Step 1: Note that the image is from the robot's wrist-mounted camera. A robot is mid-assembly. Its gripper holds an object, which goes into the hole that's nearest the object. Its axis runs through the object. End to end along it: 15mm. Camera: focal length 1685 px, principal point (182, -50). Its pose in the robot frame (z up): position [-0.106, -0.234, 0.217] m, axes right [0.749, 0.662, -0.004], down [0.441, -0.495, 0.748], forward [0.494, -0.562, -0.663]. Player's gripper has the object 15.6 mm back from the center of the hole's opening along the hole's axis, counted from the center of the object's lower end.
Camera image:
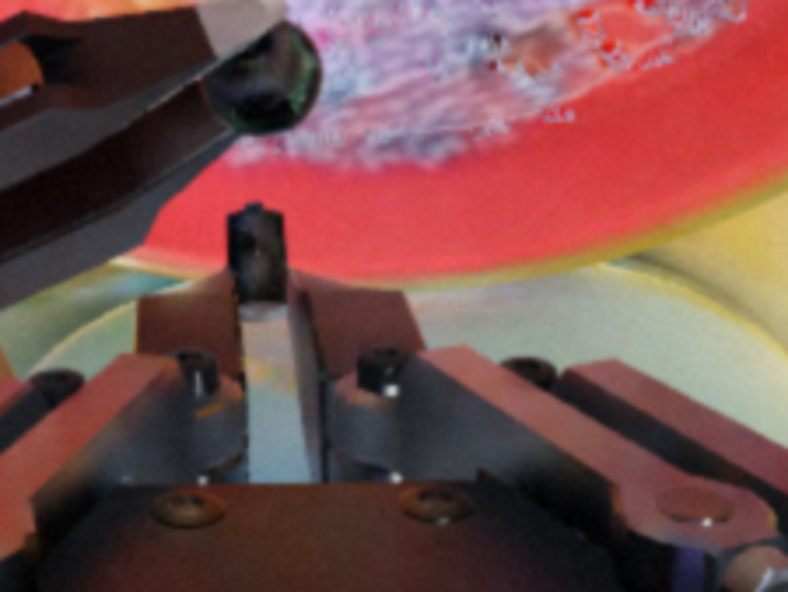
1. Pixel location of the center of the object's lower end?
(254, 204)
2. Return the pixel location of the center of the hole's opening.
(263, 113)
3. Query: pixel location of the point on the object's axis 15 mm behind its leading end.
(259, 310)
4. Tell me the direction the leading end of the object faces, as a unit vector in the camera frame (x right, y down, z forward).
[-0.03, -0.88, 0.48]
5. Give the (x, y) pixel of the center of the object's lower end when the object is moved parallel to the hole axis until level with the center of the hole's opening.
(251, 112)
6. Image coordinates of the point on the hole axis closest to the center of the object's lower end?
(266, 204)
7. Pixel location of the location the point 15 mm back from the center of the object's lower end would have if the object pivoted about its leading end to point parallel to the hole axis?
(257, 300)
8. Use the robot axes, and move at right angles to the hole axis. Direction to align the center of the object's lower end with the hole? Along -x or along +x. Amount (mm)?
+x, 1 mm
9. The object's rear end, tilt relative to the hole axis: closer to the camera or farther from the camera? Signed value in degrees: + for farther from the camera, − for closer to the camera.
13
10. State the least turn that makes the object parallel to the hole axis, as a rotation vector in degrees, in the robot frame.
[-8, -10, 0]
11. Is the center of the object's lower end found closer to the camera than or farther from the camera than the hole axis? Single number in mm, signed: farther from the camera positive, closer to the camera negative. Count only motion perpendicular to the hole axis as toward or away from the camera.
0
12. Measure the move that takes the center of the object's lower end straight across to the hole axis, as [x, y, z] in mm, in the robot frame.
[1.4, 1.0, 0.0]
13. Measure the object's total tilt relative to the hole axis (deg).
13°
